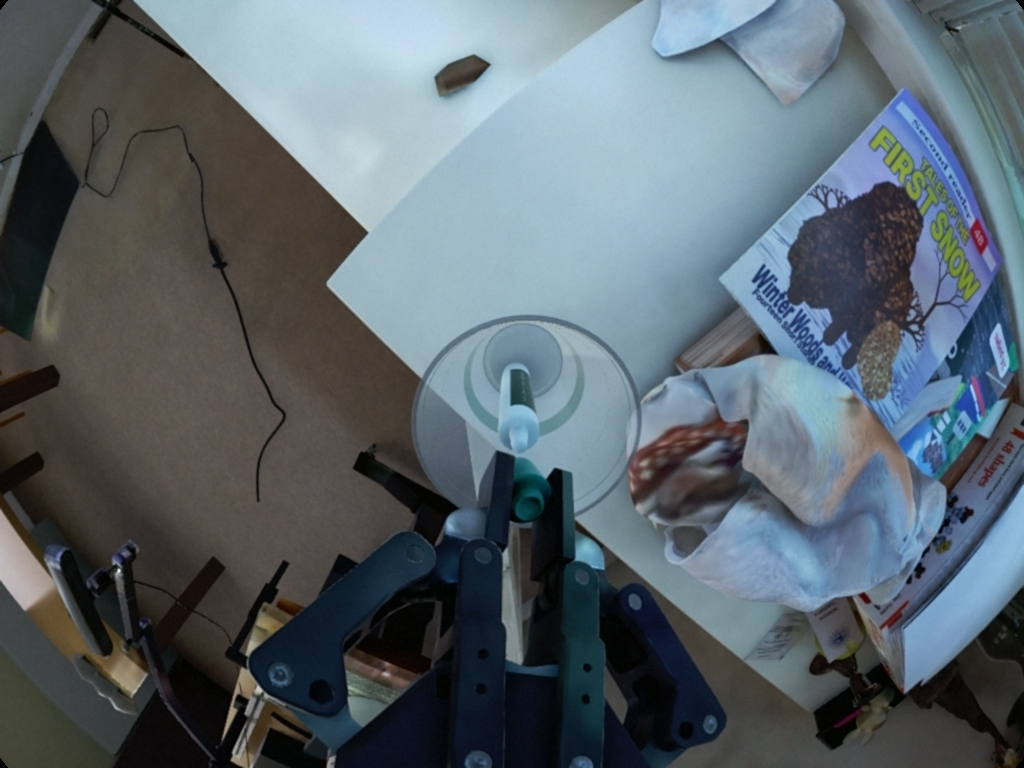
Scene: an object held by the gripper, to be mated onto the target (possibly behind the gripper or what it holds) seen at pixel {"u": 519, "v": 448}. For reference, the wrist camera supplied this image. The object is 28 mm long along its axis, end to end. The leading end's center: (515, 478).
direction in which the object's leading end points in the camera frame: [-0.17, -0.16, 0.97]
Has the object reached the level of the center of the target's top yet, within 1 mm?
no
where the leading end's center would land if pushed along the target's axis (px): (515, 468)
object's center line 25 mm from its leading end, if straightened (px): (515, 513)
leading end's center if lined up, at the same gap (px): (519, 457)
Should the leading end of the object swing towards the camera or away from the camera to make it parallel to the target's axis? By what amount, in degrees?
towards, 8°
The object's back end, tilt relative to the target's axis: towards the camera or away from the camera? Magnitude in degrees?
towards, 8°
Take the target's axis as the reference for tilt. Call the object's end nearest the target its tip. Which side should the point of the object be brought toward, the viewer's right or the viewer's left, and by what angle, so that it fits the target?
The viewer's right, 10°
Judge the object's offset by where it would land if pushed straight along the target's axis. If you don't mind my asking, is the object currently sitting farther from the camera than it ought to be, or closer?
farther
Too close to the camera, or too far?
Too far.
